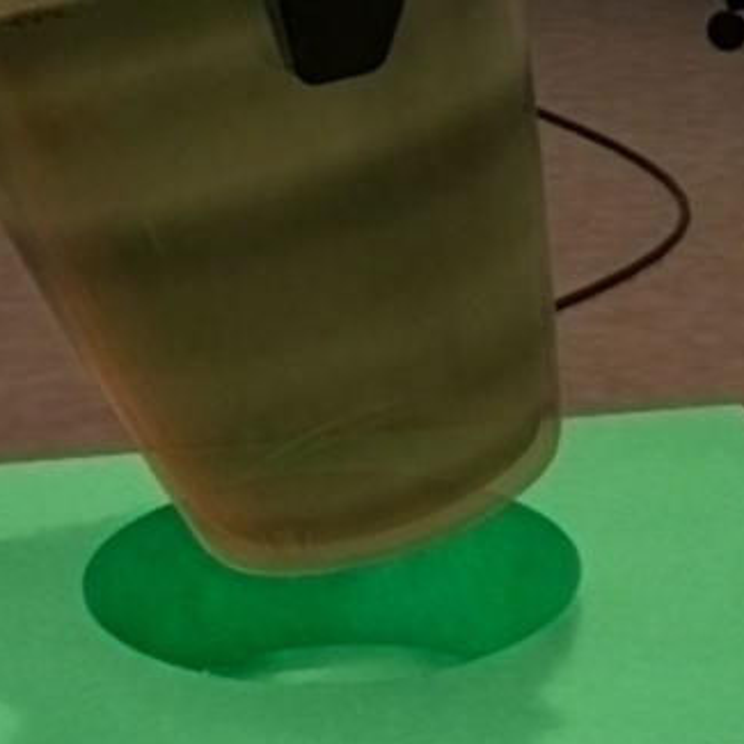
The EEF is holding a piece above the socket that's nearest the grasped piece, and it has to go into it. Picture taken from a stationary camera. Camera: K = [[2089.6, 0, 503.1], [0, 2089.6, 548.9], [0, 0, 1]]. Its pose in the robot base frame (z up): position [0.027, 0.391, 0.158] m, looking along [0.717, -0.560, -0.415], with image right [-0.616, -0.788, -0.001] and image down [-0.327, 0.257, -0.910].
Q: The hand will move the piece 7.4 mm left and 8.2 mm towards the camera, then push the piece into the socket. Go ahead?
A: Not yet. Swing the piece's rear end 16° right, pivoting on its bottom. Then make that move, and slide it straight in.

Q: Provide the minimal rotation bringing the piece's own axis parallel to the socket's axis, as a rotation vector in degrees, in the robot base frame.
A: [13, -9, 0]

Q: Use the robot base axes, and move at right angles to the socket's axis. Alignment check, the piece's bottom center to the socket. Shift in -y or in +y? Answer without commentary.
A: +y

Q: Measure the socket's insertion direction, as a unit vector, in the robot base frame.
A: [0.00, 0.00, -1.00]

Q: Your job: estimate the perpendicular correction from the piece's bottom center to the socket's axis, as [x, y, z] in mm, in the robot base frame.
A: [-2.7, 10.8, 0.0]
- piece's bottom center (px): (383,489)
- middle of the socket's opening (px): (333,566)
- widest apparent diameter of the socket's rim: 500 px
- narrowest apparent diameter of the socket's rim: 210 px
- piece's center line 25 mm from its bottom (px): (330,330)
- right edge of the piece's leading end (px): (561,437)
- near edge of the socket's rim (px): (334,684)
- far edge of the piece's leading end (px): (380,424)
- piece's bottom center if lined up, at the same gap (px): (331,514)
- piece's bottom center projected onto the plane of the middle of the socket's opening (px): (385,541)
